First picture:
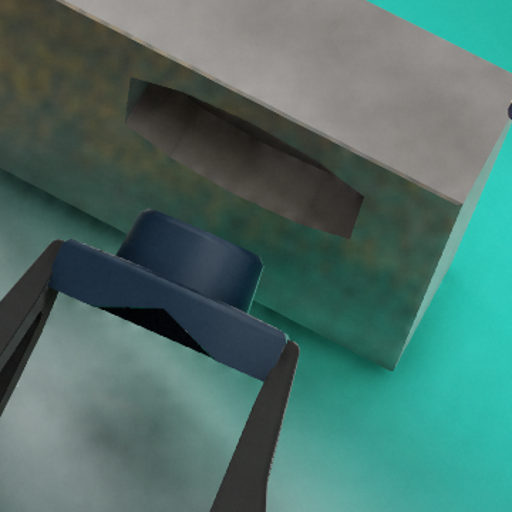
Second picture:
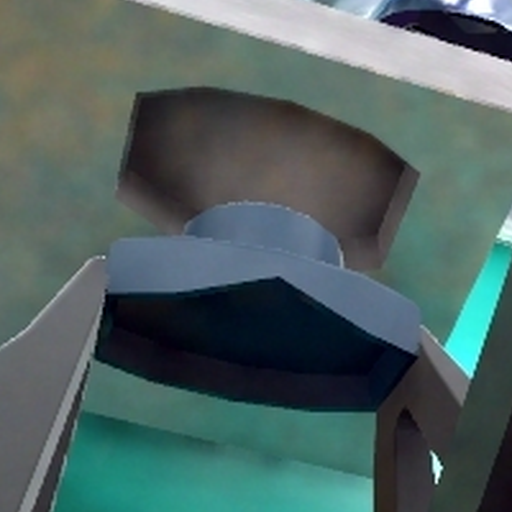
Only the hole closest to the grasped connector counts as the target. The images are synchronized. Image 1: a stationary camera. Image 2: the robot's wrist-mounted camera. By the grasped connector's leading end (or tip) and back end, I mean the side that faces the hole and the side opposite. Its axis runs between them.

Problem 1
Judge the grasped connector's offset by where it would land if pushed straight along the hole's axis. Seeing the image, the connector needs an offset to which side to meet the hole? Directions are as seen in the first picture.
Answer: The left

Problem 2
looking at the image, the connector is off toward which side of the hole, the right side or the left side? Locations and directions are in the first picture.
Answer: the right side

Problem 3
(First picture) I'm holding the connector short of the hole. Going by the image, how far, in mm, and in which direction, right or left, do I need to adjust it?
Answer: 1.3 mm, left

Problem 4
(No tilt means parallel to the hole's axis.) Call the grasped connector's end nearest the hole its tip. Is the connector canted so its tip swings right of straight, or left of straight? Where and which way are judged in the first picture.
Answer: Left

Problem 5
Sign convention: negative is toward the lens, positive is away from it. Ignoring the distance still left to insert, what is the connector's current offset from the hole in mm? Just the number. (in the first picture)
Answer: 2.2

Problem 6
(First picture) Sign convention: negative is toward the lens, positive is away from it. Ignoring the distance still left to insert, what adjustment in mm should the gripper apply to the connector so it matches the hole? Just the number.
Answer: -2.2

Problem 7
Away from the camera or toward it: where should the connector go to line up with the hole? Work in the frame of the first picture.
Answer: Toward it

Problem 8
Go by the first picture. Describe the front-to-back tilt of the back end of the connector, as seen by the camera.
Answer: Leaning away from the camera

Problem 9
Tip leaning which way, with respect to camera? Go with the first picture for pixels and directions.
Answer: Toward the camera.
